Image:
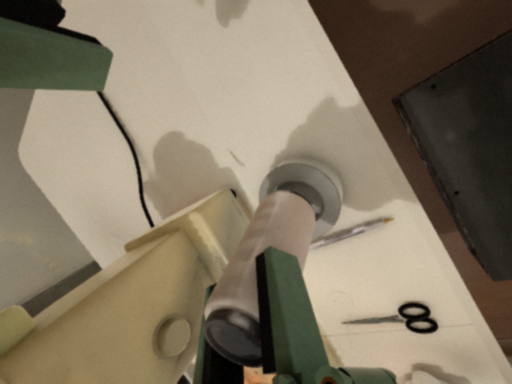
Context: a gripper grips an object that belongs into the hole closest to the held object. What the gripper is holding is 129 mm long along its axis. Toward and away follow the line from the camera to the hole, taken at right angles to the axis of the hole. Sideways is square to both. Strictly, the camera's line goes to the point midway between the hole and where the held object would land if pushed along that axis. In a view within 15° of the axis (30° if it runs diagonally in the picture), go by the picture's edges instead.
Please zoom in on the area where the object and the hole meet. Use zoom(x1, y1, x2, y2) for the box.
zoom(130, 104, 410, 384)
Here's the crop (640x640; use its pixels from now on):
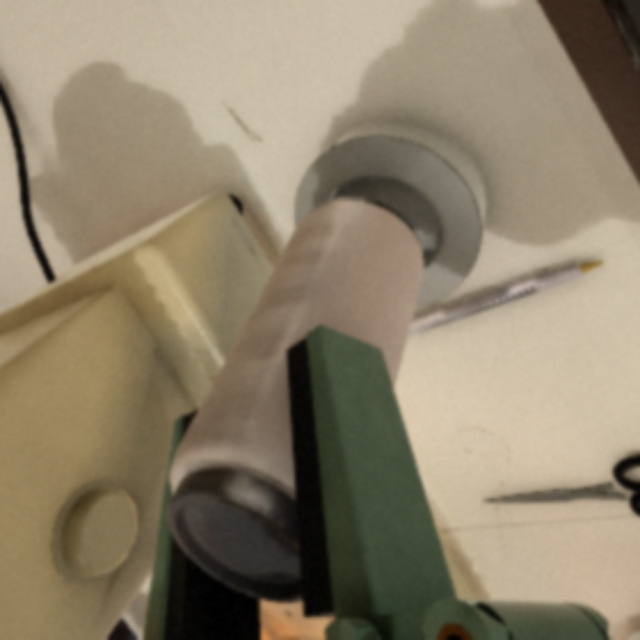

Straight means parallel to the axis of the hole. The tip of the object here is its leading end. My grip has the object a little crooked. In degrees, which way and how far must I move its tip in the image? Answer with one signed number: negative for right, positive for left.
-5°

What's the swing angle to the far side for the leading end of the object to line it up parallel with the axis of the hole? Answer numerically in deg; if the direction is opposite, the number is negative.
1
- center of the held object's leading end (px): (359, 246)
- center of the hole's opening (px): (380, 228)
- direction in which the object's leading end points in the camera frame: [0.32, -0.41, 0.85]
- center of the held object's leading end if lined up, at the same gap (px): (368, 250)
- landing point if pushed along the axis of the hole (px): (372, 224)
